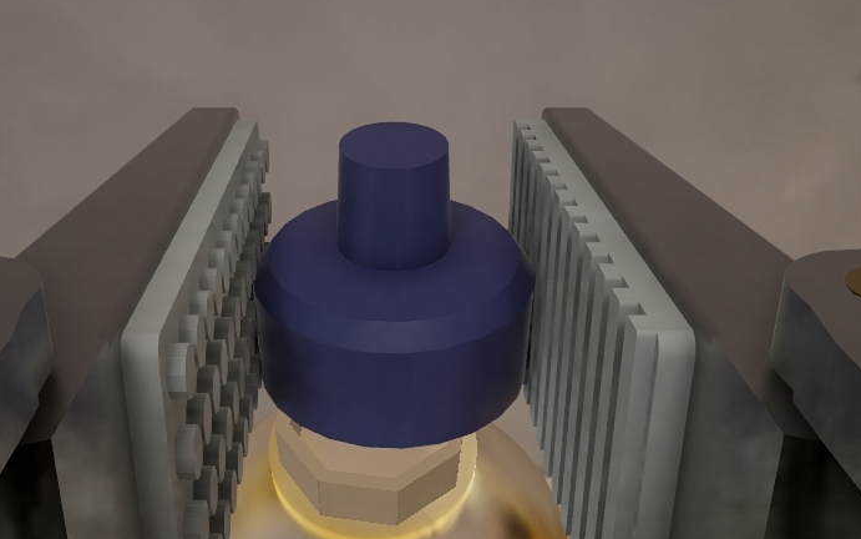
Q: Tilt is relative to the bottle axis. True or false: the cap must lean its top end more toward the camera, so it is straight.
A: True

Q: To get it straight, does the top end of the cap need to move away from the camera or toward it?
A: Toward

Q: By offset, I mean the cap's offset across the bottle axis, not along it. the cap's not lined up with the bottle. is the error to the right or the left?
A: to the right
